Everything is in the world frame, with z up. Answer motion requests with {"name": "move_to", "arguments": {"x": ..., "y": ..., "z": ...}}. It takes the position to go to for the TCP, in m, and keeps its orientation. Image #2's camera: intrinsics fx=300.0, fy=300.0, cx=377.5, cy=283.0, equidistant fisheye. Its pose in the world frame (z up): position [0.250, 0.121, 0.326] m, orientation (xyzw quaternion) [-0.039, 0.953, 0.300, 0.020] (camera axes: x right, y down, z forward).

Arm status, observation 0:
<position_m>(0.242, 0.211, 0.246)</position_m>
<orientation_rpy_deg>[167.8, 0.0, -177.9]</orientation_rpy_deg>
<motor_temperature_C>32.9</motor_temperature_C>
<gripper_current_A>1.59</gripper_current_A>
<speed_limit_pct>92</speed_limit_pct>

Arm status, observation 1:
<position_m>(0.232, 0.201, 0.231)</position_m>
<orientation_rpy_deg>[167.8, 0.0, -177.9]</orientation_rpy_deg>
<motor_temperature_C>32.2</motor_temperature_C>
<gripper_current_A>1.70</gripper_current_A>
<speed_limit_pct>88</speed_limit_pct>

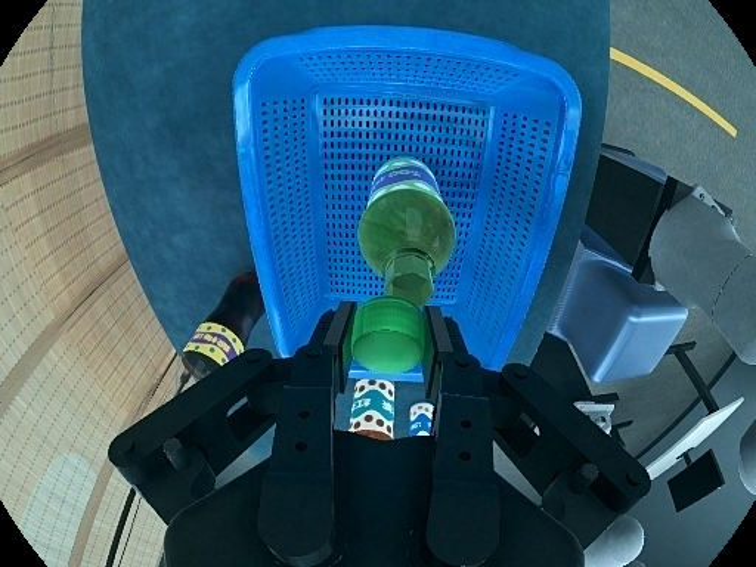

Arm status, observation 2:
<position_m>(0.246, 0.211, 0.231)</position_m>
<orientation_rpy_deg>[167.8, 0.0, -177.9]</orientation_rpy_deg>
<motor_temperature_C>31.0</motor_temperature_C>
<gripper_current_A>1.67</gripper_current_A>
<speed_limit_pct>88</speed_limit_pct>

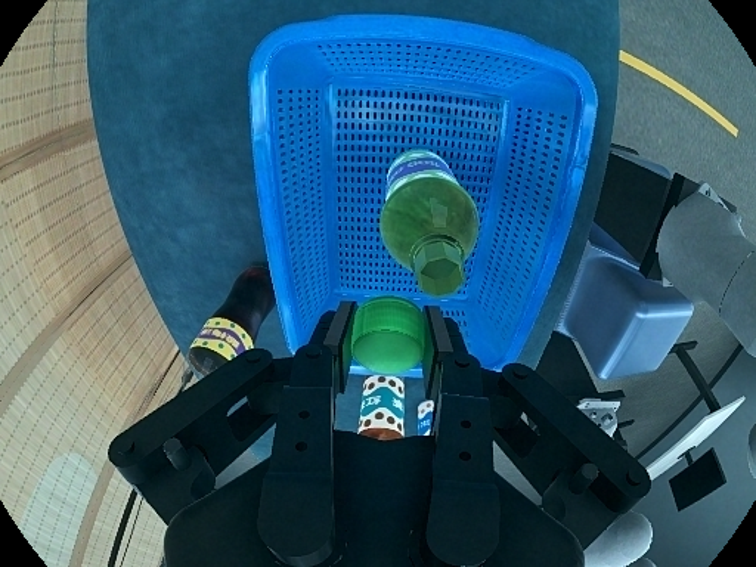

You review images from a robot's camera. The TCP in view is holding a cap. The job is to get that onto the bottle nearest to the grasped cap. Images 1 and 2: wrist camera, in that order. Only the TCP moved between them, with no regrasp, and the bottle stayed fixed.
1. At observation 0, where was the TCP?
(0.242, 0.211, 0.246)

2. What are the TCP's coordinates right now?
(0.246, 0.211, 0.231)
